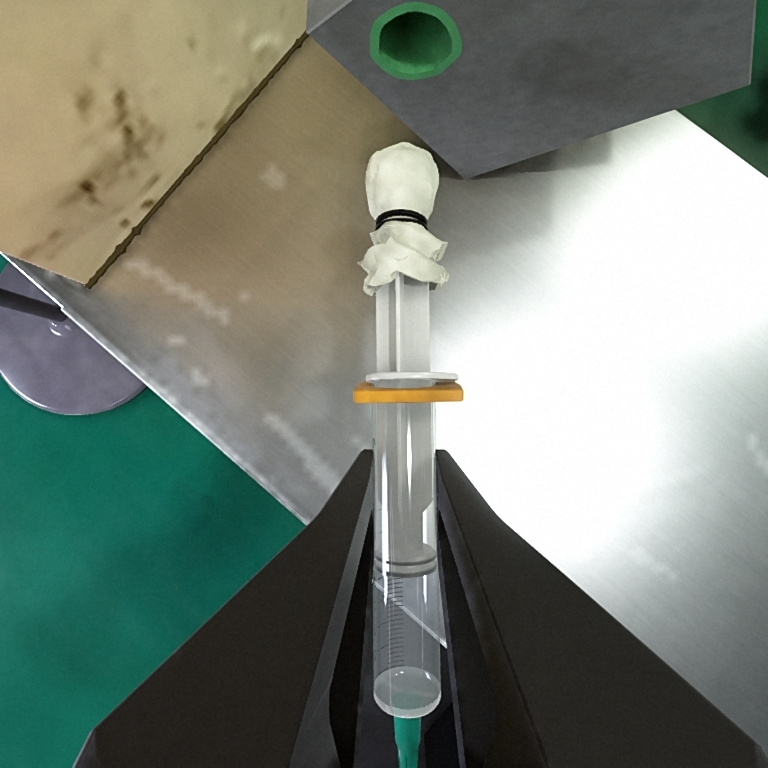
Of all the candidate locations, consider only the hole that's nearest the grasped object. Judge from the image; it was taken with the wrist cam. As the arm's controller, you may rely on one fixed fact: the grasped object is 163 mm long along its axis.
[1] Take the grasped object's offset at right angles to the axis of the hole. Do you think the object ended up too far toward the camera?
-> Yes

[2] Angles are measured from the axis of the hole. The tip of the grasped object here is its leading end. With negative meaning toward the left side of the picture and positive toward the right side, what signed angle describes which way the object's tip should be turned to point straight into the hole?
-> +3°

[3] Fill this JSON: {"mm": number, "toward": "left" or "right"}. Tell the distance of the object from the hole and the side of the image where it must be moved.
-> {"mm": 2.2, "toward": "right"}
